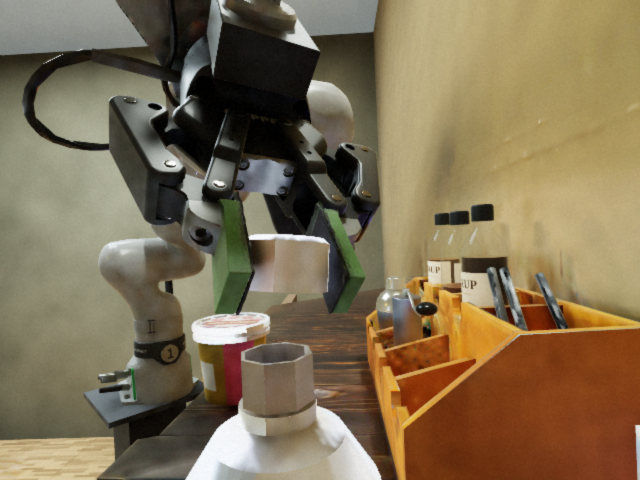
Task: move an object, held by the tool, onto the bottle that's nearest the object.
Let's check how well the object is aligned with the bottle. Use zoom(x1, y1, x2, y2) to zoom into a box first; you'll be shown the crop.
zoom(210, 180, 400, 370)
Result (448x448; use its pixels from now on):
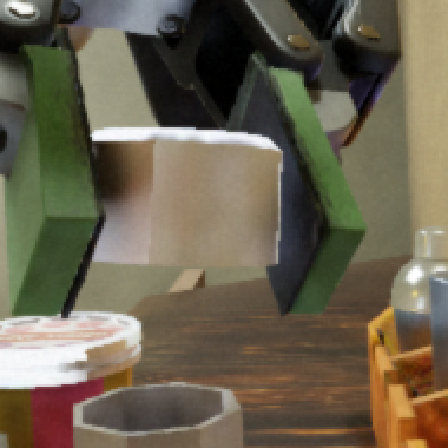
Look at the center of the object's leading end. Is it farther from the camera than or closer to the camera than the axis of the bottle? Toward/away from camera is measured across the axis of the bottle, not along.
Farther
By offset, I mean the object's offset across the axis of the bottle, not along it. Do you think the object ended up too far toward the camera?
No
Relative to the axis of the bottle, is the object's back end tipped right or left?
Right
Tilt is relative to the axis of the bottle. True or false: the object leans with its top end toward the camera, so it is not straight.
False
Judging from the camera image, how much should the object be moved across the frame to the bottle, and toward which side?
4.4 mm toward the left
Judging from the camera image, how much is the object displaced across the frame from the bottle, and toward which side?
4.4 mm toward the right
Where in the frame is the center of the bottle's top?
[156, 406]
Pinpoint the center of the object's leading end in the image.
[177, 260]
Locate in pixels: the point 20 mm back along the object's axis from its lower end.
[182, 139]
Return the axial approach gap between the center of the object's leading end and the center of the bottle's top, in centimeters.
2.21 cm
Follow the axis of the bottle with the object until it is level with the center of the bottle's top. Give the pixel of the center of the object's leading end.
[183, 394]
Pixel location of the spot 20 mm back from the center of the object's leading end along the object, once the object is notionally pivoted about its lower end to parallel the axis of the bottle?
[171, 139]
